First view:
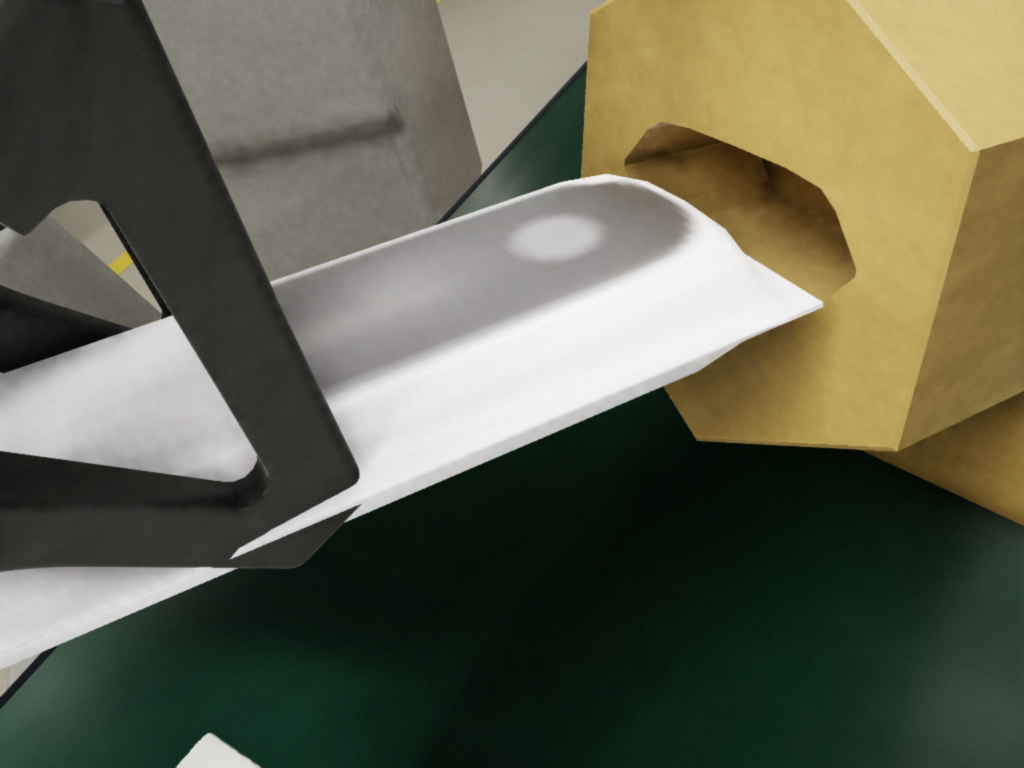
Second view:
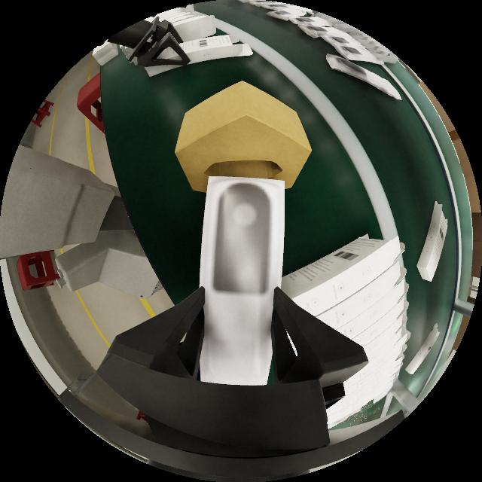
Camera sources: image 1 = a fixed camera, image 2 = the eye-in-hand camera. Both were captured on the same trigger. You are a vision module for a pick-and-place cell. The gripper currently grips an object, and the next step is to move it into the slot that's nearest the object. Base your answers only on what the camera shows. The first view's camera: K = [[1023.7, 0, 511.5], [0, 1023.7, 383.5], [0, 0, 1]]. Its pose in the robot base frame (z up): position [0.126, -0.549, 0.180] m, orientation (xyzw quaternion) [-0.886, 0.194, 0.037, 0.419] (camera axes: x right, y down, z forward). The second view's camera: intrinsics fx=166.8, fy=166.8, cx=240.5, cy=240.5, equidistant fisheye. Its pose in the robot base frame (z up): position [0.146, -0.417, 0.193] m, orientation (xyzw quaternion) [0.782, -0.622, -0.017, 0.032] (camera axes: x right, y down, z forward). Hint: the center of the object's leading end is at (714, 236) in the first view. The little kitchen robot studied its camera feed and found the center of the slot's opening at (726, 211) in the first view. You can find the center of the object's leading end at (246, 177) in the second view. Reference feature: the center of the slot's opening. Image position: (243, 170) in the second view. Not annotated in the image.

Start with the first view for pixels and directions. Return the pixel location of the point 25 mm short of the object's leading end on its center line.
(586, 285)
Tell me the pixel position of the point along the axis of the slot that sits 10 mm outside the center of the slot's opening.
(682, 224)
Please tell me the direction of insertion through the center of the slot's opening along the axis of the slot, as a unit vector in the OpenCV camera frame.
[0.84, -0.29, 0.46]
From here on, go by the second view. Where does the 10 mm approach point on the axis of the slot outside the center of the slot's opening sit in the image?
(244, 182)
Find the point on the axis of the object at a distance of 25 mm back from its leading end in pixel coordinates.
(244, 211)
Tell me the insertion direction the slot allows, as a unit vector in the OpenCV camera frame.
[-0.04, -0.98, 0.21]
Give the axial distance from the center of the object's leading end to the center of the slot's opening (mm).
4.3
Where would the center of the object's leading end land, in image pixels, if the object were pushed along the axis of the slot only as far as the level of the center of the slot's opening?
(246, 172)
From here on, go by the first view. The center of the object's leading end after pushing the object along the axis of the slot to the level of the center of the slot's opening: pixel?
(733, 231)
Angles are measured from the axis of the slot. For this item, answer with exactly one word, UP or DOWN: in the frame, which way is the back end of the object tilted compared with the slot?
DOWN
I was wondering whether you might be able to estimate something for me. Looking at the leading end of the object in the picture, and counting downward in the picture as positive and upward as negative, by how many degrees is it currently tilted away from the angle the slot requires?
-3.9°
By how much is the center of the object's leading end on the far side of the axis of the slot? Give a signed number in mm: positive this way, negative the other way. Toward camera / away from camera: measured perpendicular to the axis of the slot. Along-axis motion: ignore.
-0.2
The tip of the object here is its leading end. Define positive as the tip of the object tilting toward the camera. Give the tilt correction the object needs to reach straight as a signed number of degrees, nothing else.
-9.4
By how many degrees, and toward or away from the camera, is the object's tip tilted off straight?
9.4 degrees, toward the camera.
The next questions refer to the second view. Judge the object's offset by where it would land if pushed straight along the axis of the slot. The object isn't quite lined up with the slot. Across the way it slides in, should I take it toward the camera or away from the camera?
toward
